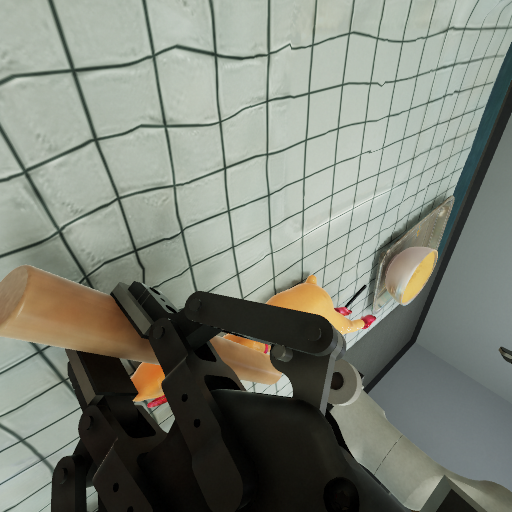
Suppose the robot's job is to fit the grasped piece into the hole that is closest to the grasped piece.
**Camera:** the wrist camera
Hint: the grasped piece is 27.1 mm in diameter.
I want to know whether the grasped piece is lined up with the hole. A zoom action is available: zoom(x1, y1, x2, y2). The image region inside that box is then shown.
zoom(140, 250, 360, 470)
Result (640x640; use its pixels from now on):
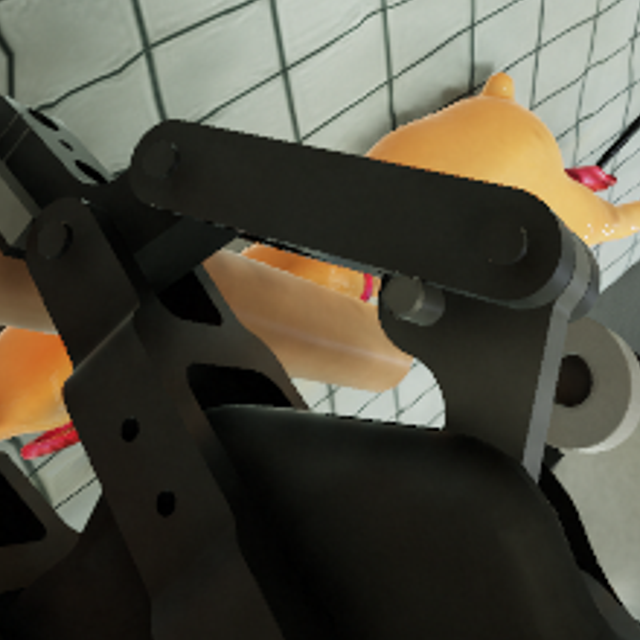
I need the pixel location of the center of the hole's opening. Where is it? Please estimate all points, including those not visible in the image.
[566, 378]
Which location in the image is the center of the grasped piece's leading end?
[379, 350]
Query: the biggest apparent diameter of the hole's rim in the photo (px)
57 px
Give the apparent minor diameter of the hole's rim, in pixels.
50 px
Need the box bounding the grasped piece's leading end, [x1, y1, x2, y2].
[344, 309, 415, 392]
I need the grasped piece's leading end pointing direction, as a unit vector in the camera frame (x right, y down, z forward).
[0.45, 0.42, 0.78]
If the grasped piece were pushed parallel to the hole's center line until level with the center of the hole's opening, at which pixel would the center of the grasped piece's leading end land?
[573, 403]
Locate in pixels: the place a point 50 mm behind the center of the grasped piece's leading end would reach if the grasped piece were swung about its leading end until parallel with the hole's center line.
[304, 329]
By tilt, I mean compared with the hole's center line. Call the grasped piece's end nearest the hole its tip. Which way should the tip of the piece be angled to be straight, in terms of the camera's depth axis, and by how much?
Toward the camera, 2.8°
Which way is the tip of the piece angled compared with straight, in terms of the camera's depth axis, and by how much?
Away from the camera, 2.8°
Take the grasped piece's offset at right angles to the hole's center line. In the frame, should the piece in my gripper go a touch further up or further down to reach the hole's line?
up
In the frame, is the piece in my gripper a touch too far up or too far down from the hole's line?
down
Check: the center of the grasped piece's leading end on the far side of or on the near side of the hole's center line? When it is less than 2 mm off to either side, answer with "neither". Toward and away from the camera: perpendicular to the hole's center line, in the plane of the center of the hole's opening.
near side
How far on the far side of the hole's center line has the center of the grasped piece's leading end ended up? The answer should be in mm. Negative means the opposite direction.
-6.7
